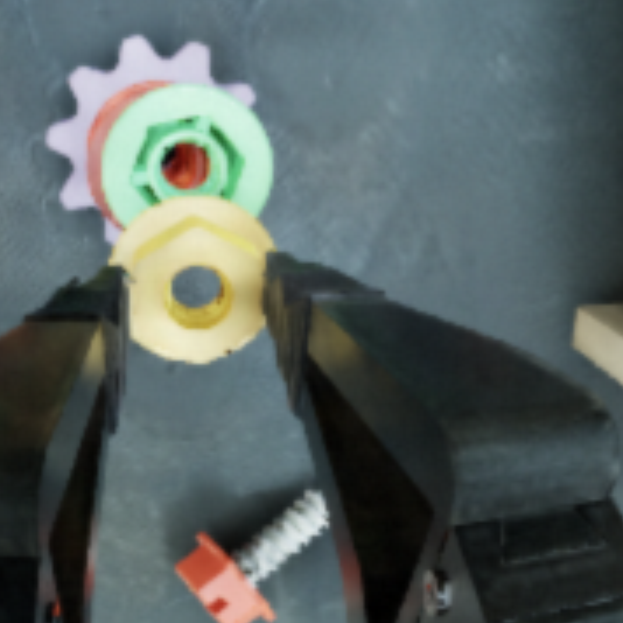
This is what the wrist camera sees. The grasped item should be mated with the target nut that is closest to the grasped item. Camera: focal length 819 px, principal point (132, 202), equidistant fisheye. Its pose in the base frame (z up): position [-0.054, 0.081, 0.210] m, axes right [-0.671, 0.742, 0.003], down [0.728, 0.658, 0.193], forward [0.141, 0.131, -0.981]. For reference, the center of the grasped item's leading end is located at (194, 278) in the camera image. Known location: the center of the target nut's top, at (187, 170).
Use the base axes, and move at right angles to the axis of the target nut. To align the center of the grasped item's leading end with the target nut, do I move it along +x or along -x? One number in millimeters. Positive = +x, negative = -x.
-15
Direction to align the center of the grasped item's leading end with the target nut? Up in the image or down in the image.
up
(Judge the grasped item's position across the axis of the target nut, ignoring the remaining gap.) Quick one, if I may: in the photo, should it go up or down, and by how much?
Up, 21 mm
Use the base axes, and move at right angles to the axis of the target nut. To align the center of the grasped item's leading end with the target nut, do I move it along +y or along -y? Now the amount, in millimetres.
15 mm -y
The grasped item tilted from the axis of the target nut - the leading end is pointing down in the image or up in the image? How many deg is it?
0 degrees
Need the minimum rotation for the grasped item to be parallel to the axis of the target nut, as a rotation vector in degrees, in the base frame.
[-1, 0, 0]
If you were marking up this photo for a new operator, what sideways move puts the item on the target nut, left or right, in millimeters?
Left, 1 mm
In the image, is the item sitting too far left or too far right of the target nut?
Right
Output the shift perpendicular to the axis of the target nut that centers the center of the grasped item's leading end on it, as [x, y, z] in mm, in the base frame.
[-14.9, -15.1, 0.0]
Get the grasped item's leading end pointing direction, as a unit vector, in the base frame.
[-0.01, 0.01, -1.00]
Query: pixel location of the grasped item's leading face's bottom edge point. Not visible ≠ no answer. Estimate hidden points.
(192, 358)
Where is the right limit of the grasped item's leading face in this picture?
(279, 278)
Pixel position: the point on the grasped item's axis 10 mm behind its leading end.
(197, 293)
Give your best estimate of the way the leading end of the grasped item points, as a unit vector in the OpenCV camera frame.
[0.01, -0.19, 0.98]
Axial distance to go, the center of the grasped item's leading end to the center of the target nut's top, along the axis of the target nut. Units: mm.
Can't tell exactly from nearly end-on: probably 1 to 18 mm. A look from the side would help.
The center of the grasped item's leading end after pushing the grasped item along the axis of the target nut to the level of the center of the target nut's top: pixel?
(192, 273)
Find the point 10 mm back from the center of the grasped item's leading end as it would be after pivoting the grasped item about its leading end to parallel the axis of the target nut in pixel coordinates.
(198, 293)
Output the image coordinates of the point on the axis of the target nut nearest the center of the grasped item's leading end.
(189, 173)
